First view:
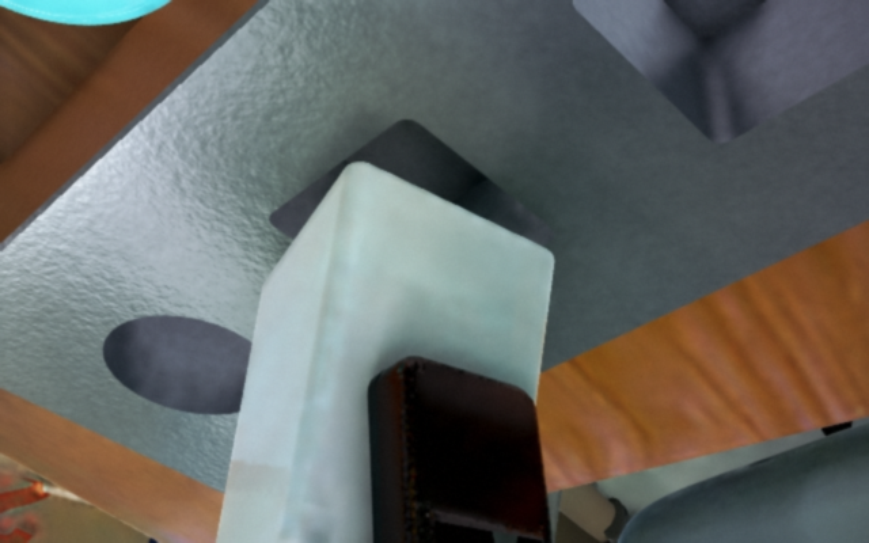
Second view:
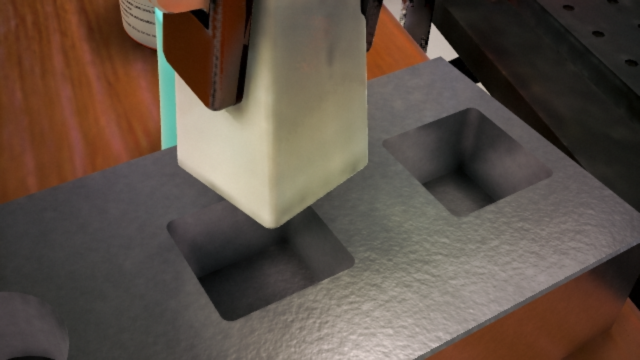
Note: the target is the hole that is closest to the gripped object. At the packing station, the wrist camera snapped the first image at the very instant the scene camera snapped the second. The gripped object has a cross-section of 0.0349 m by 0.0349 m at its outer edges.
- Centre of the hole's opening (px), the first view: (410, 227)
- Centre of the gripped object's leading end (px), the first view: (404, 269)
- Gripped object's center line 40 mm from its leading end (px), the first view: (368, 497)
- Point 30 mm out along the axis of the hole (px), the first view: (393, 368)
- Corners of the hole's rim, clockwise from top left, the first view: (263, 219), (407, 113), (561, 235), (413, 318)
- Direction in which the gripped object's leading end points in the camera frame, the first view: [0.10, -0.74, 0.66]
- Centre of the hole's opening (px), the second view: (259, 243)
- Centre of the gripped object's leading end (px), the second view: (273, 164)
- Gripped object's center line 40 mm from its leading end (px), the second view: (269, 21)
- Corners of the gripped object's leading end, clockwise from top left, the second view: (174, 164), (274, 107), (371, 164), (271, 234)
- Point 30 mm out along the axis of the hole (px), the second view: (256, 155)
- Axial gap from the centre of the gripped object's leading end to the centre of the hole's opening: 18 mm
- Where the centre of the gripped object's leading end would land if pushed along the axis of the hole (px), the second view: (273, 215)
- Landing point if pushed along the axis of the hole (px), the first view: (414, 185)

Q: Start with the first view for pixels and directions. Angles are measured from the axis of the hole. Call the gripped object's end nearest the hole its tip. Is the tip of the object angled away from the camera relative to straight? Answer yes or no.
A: yes

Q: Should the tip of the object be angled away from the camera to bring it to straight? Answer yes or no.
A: no

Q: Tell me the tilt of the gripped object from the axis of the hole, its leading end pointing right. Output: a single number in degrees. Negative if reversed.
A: +1

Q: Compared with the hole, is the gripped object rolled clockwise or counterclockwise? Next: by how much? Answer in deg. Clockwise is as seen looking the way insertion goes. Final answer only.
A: Counterclockwise, 15°

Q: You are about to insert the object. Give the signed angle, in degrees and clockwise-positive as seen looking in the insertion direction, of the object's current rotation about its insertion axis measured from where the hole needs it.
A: -15°

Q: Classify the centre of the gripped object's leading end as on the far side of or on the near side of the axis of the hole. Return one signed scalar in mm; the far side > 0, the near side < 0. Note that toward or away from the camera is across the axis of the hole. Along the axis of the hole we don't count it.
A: -11

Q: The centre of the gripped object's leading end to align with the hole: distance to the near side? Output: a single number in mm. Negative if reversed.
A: -11

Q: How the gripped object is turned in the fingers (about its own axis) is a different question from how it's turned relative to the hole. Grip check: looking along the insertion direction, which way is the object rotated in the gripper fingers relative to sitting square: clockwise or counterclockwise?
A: Counterclockwise

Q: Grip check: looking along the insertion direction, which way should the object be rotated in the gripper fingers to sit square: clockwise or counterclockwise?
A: Clockwise
